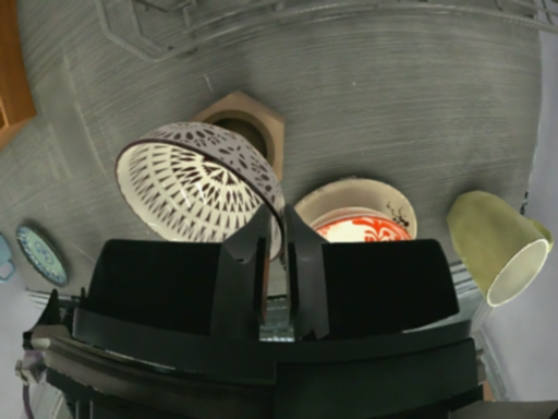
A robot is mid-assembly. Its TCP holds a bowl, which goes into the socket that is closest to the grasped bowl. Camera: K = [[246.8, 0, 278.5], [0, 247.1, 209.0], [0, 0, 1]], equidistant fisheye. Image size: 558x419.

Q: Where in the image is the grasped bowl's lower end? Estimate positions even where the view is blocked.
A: (228, 155)
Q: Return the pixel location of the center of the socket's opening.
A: (232, 151)
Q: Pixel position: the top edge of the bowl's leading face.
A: (221, 128)
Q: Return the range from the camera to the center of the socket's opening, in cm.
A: 19.5 cm
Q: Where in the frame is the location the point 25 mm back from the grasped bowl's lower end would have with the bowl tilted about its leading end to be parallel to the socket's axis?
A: (220, 167)
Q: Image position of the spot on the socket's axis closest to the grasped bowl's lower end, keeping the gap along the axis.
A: (229, 156)
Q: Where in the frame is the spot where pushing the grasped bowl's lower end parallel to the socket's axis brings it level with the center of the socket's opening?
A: (231, 151)
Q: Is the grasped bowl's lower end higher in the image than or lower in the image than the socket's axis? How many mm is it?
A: 0.6 mm higher
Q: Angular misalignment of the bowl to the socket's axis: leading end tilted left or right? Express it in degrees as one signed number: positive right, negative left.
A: 13
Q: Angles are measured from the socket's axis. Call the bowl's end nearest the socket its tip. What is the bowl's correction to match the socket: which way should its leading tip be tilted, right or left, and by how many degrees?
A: Left, 13 degrees
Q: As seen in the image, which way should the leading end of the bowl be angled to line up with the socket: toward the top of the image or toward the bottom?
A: bottom
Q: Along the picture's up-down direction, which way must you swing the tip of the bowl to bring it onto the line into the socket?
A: Downward
